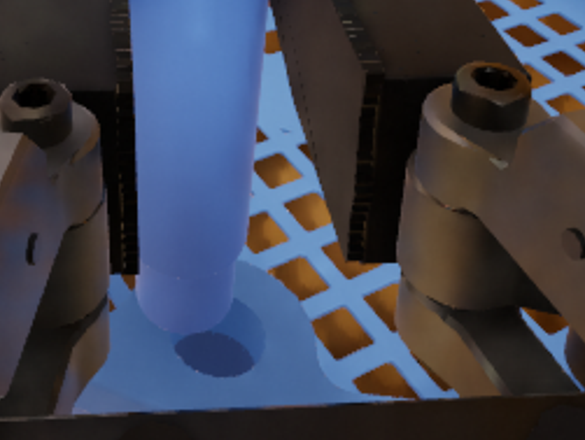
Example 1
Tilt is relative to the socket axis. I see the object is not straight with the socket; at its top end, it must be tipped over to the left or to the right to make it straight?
It must be tipped to the right.

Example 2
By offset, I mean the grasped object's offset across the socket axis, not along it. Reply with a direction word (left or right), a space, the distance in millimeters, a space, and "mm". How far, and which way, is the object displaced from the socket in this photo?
left 7.2 mm

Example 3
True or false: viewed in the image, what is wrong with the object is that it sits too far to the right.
False

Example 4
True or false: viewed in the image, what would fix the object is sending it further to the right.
True

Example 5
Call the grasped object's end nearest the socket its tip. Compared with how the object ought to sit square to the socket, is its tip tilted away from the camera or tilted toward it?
Away from the camera

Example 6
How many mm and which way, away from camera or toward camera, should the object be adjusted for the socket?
3.5 mm away from the camera.

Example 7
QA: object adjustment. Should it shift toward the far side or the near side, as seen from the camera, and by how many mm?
Far side, 3.5 mm
